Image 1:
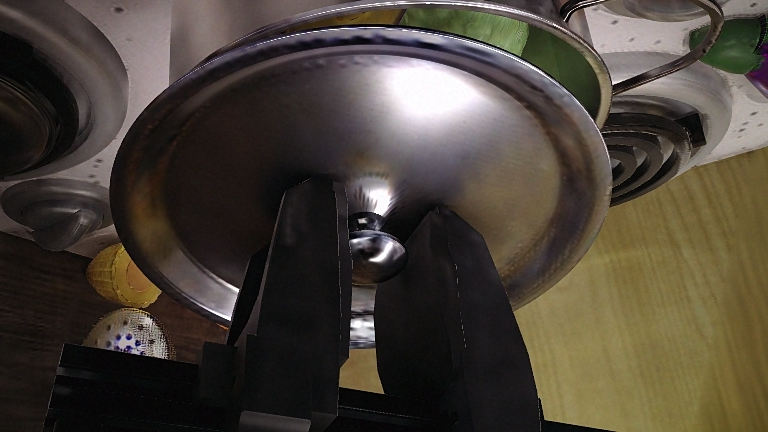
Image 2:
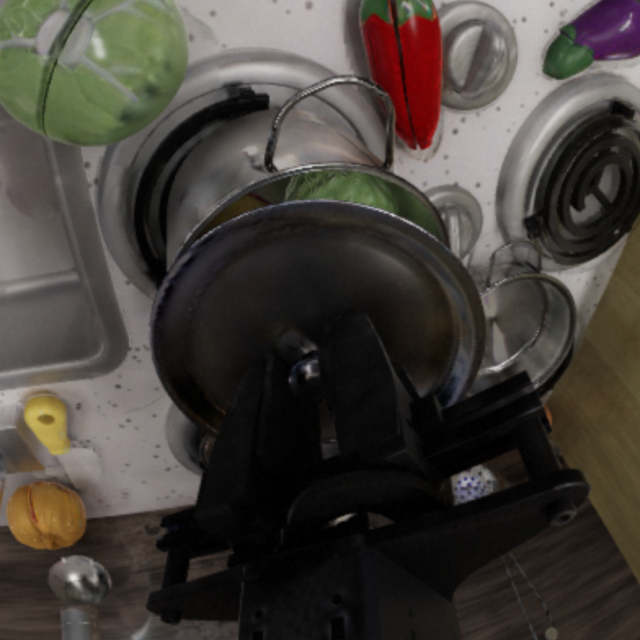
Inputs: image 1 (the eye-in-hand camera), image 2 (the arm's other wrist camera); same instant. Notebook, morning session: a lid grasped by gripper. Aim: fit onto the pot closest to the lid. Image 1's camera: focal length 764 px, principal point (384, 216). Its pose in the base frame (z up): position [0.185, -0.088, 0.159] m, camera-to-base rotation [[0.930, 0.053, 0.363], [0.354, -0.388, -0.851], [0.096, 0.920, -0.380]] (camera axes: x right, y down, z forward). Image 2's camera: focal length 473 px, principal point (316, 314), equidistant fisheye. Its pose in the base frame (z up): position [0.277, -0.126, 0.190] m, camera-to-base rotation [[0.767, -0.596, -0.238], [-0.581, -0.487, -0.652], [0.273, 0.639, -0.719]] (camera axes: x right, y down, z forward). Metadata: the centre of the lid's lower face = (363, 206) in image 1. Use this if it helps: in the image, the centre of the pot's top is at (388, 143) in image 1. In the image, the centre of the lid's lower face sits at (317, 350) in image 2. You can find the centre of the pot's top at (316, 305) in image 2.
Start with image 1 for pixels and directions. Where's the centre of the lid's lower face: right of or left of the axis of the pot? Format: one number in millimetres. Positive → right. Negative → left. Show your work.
Leading end at (363, 206), pot at (388, 143)
Gap along the axis ≈ 13.9 mm
Pushed straight on, it lands at (358, 145)
Its miss has a component of 30.0 px left
Scale that way ≈ 4.74 px/mm
Offset = 30.0 / 4.74 = 6.3 mm
Answer: -6.3
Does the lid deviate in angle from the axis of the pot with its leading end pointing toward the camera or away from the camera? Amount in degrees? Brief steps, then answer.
If it were straight, the lid would be seen about 67° from end-on
It's seen about 50° from end-on
Its tail end leans 67 - 50 = 17° toward the camera, so its leading end points away from the camera
Answer: Away, 17 degrees
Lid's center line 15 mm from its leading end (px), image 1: (366, 266)
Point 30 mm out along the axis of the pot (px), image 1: (403, 278)
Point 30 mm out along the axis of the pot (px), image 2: (347, 376)
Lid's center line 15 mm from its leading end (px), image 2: (318, 385)
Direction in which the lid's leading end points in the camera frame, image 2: [0.00, -0.57, 0.82]
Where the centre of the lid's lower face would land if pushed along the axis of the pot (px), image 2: (305, 319)
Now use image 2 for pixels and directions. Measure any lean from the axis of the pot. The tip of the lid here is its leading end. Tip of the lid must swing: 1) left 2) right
1
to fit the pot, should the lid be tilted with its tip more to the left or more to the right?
left
